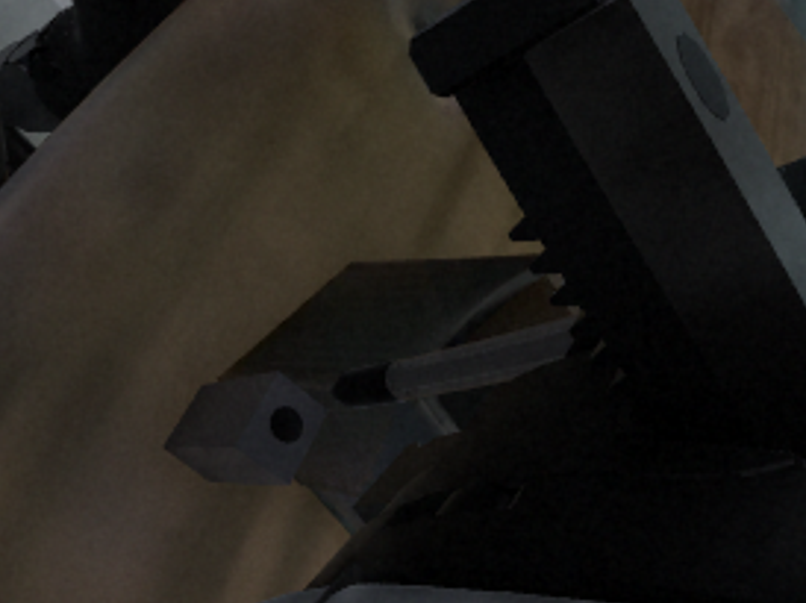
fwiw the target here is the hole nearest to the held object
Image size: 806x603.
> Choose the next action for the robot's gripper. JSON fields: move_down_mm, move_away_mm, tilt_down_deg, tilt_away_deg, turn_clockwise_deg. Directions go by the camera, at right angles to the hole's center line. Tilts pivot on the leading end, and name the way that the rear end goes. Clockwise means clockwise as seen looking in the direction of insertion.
{"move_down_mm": 7.5, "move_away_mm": 2.6, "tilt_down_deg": 0, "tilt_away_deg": 1, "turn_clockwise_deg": 0}

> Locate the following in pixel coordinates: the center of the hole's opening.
(286, 424)

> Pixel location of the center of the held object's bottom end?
(334, 392)

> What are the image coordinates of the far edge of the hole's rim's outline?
(302, 422)

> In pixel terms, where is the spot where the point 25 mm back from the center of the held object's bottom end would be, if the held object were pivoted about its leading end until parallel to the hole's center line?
(389, 383)

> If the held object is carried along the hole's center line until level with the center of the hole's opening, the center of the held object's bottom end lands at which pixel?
(274, 401)
